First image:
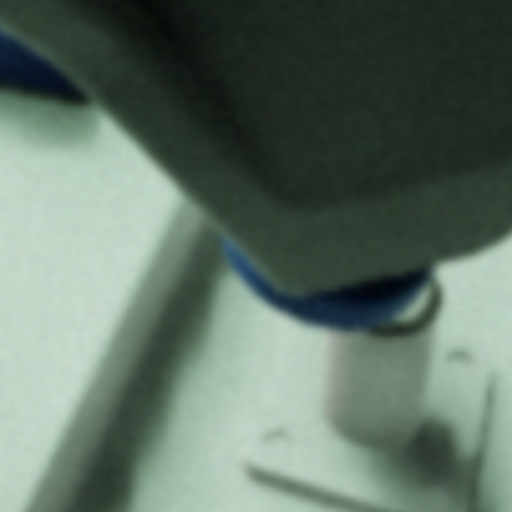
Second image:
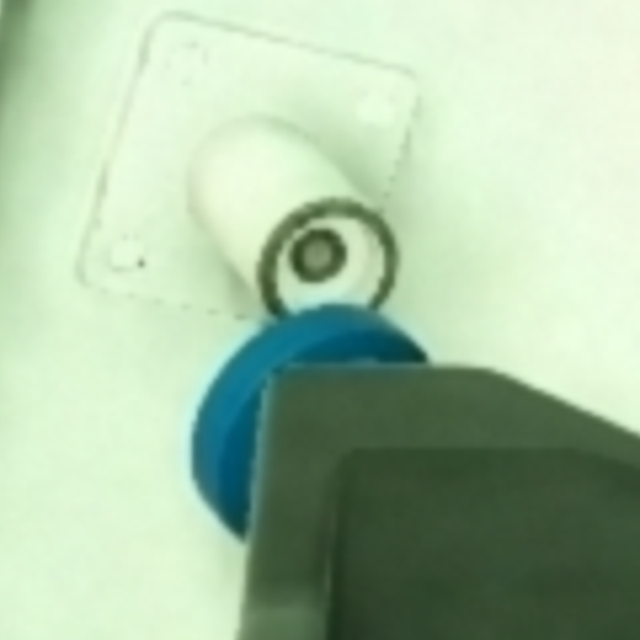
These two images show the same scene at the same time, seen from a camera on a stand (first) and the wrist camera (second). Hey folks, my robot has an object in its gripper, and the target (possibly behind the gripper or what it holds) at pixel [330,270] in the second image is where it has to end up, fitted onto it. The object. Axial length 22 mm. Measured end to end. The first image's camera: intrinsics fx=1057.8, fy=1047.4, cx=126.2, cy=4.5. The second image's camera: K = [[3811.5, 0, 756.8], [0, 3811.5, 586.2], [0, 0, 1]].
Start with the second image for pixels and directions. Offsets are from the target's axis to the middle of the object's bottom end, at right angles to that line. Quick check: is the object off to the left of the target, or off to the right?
It's off to the left.
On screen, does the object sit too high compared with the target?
No
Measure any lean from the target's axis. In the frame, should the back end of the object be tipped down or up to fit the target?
up
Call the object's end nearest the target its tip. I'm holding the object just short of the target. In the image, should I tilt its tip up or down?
Down
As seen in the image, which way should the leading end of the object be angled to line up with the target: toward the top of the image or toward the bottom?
bottom
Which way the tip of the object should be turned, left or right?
It should be turned to the right.
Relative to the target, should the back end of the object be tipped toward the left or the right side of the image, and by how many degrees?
Toward the left side, 11 degrees
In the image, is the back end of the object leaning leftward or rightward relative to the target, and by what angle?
Rightward, 11°
